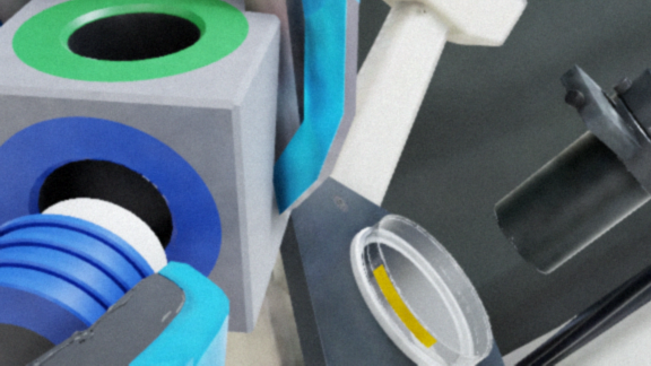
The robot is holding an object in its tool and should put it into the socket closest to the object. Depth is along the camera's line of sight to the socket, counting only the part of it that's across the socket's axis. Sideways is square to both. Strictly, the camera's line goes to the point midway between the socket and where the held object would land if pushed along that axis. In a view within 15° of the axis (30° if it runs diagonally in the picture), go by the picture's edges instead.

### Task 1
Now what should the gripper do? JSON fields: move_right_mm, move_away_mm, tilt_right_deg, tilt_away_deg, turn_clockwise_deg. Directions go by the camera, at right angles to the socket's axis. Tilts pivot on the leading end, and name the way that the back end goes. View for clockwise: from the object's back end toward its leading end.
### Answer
{"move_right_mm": -3.7, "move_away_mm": 3.7, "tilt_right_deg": 4, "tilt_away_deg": 2, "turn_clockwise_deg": 0}
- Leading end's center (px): [100, 256]
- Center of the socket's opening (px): [102, 220]
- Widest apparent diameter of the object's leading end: 144 px
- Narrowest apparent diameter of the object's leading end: 109 px
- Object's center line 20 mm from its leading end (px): [60, 311]
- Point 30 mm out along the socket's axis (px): [52, 302]
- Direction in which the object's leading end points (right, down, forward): [0.08, -0.44, 0.90]

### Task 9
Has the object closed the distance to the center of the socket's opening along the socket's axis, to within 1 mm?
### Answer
No
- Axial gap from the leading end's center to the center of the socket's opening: 15.3 mm
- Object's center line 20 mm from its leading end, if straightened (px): [65, 316]
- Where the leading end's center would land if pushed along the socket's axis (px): [123, 217]
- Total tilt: 4 deg
